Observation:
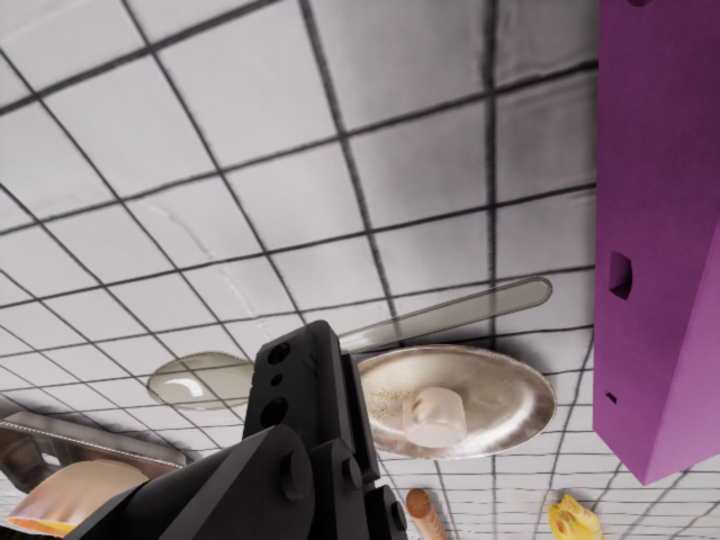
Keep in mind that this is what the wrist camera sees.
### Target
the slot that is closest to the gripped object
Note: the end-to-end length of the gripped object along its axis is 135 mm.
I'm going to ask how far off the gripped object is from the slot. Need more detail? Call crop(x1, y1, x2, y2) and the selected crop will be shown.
crop(390, 140, 690, 440)
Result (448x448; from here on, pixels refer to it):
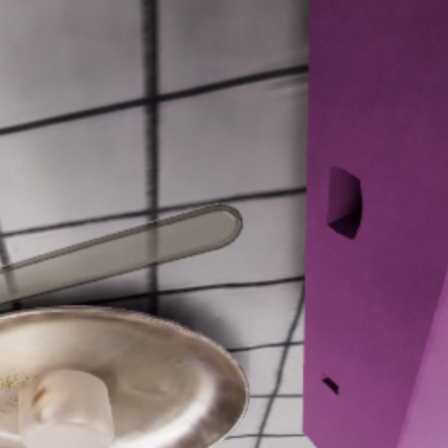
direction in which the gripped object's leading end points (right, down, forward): [0.91, -0.31, -0.27]
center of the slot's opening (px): (344, 205)
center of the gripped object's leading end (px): (243, 220)
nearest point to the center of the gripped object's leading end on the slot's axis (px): (259, 245)
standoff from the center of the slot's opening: 15 mm
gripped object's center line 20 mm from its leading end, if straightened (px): (134, 272)
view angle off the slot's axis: 58.2 degrees

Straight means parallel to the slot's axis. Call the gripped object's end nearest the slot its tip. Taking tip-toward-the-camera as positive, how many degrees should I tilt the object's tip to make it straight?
-9.3 degrees

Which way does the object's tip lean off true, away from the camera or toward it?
Toward
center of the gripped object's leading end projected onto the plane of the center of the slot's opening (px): (327, 179)

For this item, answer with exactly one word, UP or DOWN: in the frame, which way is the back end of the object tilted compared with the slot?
UP

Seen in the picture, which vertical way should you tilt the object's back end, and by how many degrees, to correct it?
Down, 11.5°
